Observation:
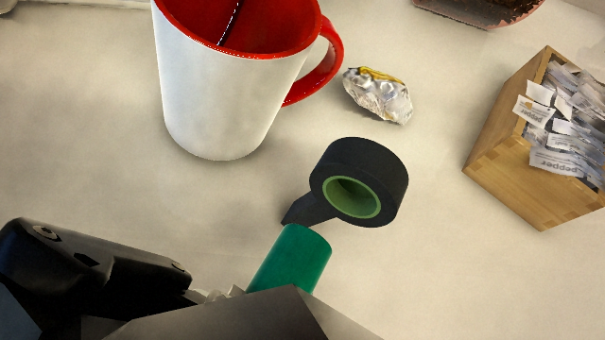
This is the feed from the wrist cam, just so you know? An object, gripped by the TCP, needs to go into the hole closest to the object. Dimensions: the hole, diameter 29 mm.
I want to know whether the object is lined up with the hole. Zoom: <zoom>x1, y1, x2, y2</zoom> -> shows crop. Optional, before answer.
<zoom>250, 180, 410, 340</zoom>
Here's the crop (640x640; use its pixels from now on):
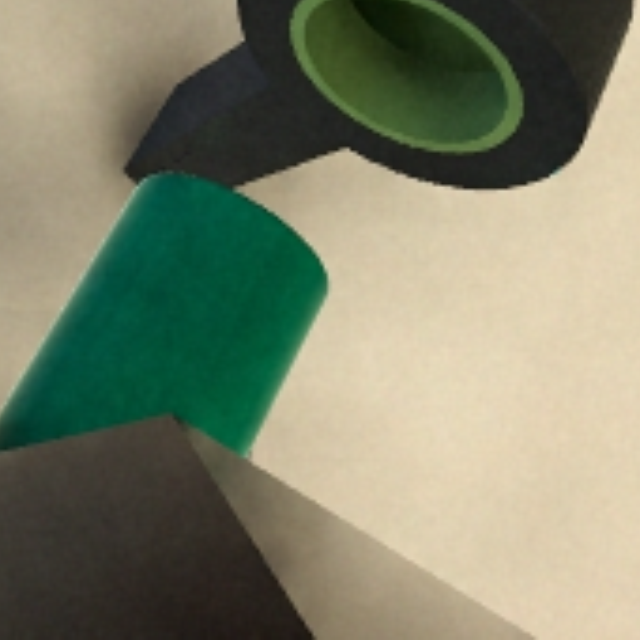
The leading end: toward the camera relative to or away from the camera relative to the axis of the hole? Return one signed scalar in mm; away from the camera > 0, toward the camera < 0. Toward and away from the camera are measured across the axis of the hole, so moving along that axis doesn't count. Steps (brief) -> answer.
Leading end at (233, 237), hole at (402, 70)
Gap along the axis ≈ 27.9 mm
Pushed straight in, it lands at (320, 79)
Its miss has a component of 46.7 px away from the camera
Scale that way ≈ 4.08 px/mm
Offset = 46.7 / 4.08 = 11.4 mm
Answer: +11.4
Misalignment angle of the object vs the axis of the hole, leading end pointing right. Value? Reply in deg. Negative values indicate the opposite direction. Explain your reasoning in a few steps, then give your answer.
Leading end at (233, 237)
20 mm back along its center line: (158, 371)
If it were straight, that would be at (160, 368)
The difference has a component of 0.8 px left
At about 8.23 px/mm, that's 0.8 / 8.23 = 0.1 mm
Its rear end leans asin(0.1 / 20) = 0° that way
Answer: 0
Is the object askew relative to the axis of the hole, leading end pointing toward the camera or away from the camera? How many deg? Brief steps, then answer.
If it were straight, the object would be seen about 64° from end-on
It's seen about 68° from end-on
Its rear end leans 68 - 64 = 4° away from the camera, so its leading end points toward the camera
Answer: 4° toward
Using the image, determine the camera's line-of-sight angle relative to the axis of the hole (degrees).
55
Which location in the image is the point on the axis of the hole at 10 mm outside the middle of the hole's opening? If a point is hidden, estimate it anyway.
(373, 127)
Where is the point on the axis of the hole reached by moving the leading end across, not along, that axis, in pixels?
(317, 237)
